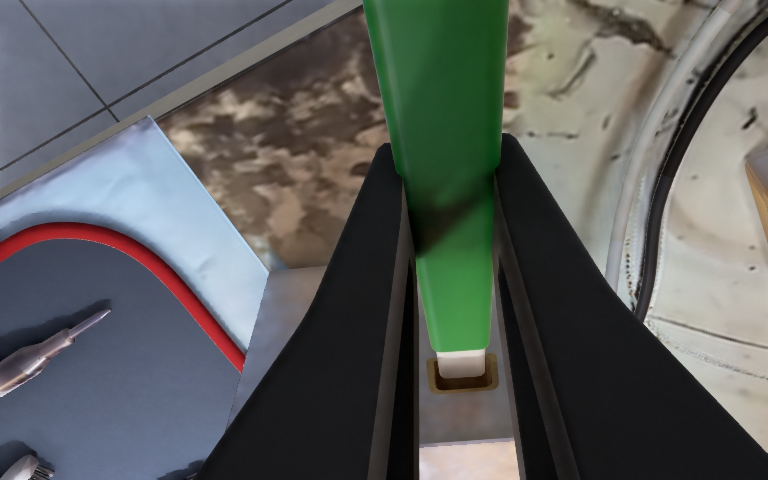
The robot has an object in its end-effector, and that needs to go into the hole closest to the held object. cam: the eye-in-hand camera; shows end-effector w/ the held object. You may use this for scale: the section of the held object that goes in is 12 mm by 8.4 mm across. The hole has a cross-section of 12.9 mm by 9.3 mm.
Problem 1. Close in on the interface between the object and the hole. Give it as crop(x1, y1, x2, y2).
crop(280, 160, 600, 480)
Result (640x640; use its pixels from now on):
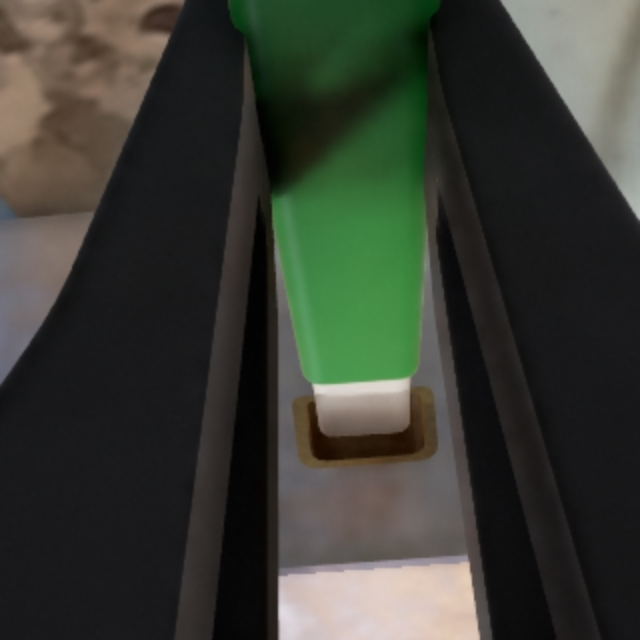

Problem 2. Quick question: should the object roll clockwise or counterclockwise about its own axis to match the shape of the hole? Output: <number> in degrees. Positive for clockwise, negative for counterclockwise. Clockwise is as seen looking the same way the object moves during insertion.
-1

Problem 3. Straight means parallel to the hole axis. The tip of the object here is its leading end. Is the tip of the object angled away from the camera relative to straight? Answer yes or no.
yes

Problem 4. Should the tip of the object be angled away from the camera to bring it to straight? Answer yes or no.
no

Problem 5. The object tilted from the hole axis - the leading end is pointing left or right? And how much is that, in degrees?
0°
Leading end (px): (362,407)
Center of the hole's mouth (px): (365,426)
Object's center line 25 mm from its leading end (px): (355,313)
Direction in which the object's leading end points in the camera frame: [0.12, 0.50, 0.86]
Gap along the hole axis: 2.8 mm
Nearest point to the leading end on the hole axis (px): (363,407)
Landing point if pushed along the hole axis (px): (364,426)
